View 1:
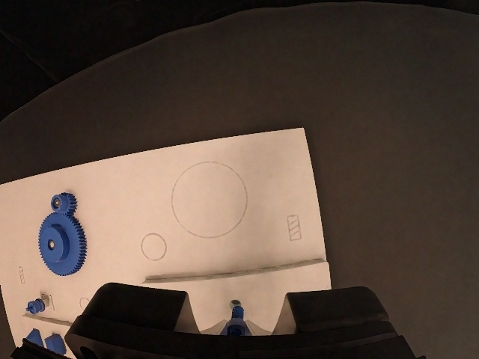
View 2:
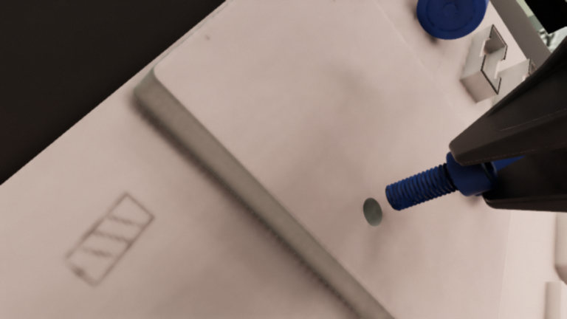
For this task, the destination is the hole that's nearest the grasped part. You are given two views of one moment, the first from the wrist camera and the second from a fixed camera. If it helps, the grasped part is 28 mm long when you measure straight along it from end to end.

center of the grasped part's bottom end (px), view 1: (238, 310)
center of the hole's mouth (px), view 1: (235, 305)
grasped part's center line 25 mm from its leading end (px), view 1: (236, 329)
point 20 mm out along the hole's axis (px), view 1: (233, 314)
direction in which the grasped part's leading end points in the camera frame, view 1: [0.05, -0.02, 1.00]
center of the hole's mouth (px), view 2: (373, 212)
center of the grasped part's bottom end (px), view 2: (392, 198)
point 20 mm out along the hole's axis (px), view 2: (429, 198)
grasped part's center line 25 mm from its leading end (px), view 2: (475, 168)
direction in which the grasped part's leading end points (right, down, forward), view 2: [-0.71, 0.37, 0.60]
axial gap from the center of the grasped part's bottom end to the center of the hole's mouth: 8.8 mm
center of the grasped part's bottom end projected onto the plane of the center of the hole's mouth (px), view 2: (369, 204)
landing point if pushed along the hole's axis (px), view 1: (238, 306)

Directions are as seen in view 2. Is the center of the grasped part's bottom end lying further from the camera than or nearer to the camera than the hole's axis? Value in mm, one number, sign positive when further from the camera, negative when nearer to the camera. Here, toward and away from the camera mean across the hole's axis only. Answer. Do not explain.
-0.6

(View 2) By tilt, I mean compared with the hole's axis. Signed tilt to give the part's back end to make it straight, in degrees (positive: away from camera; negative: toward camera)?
-9°

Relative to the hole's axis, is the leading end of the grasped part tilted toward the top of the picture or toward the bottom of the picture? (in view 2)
down
